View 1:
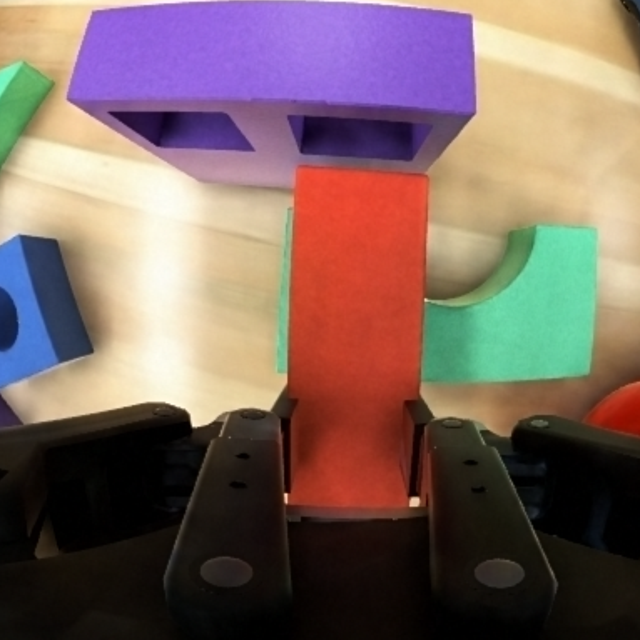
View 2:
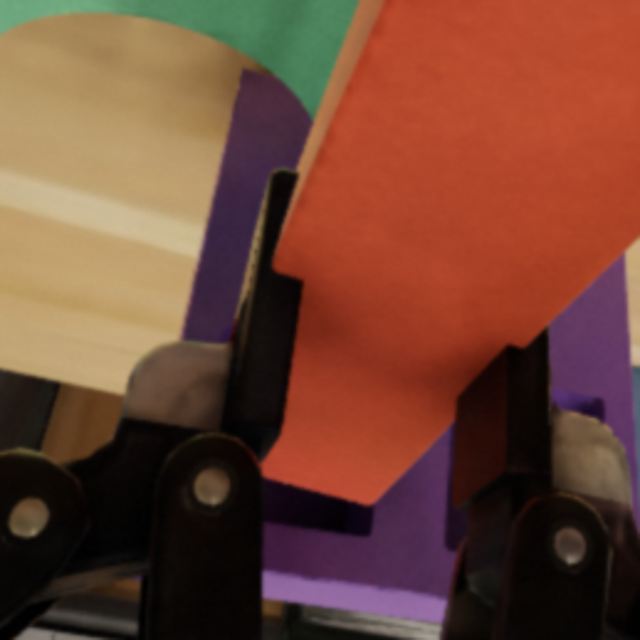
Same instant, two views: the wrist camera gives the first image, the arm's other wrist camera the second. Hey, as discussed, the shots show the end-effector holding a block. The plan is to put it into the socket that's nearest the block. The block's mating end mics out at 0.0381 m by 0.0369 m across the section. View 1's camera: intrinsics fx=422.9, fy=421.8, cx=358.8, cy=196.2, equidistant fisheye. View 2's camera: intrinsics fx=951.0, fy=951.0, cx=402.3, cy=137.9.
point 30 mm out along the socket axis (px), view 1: (351, 237)
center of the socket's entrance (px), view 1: (357, 141)
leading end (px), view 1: (355, 180)
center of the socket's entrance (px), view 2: (295, 427)
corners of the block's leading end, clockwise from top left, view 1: (295, 163), (430, 173), (399, 192), (296, 185)
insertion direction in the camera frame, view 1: [0.06, -0.99, 0.16]
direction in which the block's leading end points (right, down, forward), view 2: [-0.29, 0.55, 0.79]
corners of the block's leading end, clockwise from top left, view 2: (250, 294), (405, 340), (372, 509), (198, 461)
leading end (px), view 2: (308, 397)
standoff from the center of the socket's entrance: 1.18 cm
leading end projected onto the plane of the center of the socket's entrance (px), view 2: (297, 413)
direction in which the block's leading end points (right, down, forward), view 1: [0.05, -0.99, 0.14]
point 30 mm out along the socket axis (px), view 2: (326, 383)
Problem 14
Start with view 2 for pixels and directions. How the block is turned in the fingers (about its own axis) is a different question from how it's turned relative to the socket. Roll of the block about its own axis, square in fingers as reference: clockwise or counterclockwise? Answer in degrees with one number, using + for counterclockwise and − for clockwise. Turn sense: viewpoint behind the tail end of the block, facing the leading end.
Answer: -6
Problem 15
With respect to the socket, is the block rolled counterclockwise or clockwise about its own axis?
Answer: clockwise
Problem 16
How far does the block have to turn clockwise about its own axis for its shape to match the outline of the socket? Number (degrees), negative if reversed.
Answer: -6
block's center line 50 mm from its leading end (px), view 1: (347, 340)
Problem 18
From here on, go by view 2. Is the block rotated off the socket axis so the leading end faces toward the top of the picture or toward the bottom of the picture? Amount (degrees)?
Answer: down, 1 degree
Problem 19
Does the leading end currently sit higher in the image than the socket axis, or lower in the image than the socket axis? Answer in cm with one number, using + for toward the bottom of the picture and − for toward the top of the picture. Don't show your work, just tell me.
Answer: -0.31
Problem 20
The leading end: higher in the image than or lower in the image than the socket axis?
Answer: higher
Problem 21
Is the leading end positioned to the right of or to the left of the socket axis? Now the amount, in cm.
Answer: right, 0.02 cm
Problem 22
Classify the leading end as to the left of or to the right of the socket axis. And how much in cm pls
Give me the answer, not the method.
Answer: right, 0.02 cm
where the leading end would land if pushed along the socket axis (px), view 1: (357, 143)
